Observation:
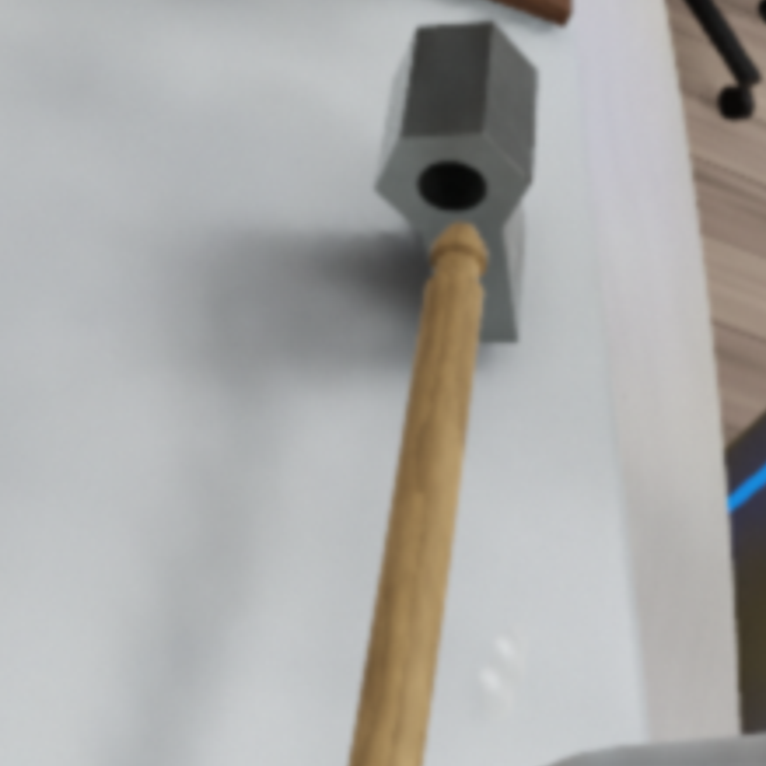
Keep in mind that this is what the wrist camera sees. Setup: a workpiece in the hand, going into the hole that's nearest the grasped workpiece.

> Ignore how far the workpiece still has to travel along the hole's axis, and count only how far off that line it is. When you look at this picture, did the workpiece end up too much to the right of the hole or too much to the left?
right

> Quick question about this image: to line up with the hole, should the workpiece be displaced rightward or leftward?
It should be displaced leftward.

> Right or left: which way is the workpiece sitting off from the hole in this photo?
right

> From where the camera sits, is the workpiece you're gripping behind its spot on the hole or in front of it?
Behind

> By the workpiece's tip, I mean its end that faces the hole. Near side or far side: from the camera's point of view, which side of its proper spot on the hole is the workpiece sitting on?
Far side
